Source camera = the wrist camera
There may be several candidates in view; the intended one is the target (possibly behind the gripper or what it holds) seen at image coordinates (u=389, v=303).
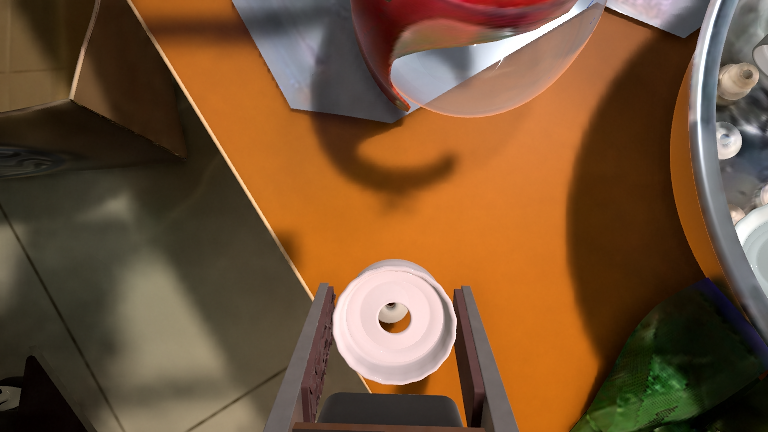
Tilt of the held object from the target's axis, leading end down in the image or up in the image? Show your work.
Leading end at (394, 306)
20 mm back along its center line: (394, 323)
If it were straight, that would be at (394, 312)
The difference has a component of 11.6 px down in the image
At about 2.65 px/mm, that's 11.6 / 2.65 = 4.4 mm
Its back end leans asin(4.4 / 20) = 13° that way, so its leading end points up in the image
=> up
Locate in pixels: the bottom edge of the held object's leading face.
(394, 352)
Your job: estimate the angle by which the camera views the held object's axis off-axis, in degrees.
19°
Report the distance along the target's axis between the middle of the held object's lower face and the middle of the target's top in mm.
Can't tell exactly from nearly end-on: probably 0 to 10 mm. A look from the side would settle it.
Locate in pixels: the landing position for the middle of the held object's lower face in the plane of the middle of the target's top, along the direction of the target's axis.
(394, 304)
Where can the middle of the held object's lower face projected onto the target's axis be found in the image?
(389, 305)
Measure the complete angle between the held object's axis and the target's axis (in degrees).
13°
